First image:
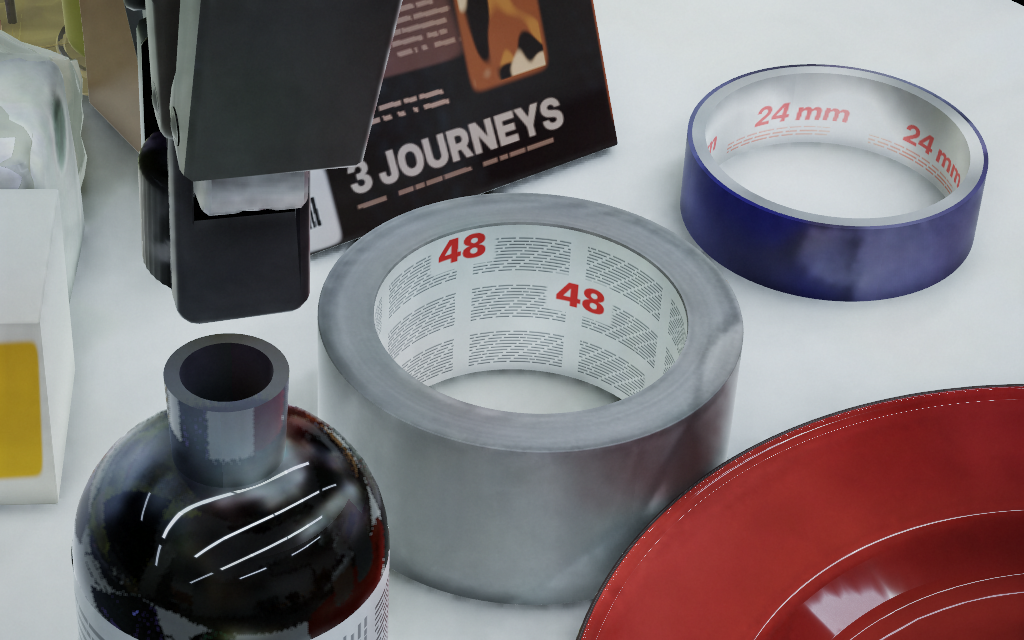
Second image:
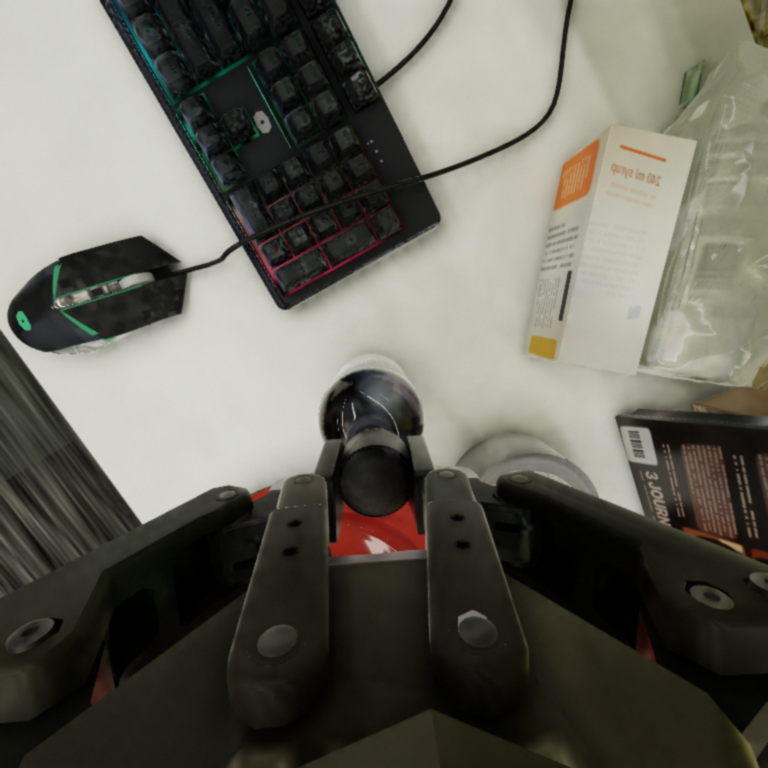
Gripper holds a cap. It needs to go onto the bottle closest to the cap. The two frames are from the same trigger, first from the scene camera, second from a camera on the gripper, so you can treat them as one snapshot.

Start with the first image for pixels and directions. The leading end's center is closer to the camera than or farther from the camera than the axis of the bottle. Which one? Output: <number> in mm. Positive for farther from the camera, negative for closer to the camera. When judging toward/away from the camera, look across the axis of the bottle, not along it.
2.0
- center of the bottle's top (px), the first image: (226, 371)
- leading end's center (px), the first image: (221, 252)
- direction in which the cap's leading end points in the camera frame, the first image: [-0.03, 0.79, 0.61]
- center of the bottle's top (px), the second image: (371, 441)
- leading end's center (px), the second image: (376, 461)
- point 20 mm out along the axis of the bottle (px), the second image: (371, 457)
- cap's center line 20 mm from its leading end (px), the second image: (376, 481)
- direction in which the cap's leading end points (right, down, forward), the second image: [-0.03, -0.14, 0.99]
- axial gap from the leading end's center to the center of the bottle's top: 24.5 mm
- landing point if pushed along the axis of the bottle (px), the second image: (375, 442)
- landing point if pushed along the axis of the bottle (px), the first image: (225, 364)
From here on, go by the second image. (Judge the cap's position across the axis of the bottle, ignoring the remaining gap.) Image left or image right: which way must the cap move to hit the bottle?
Image left
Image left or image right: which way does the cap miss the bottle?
Image right
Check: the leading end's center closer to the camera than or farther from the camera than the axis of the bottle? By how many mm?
farther, 0.2 mm
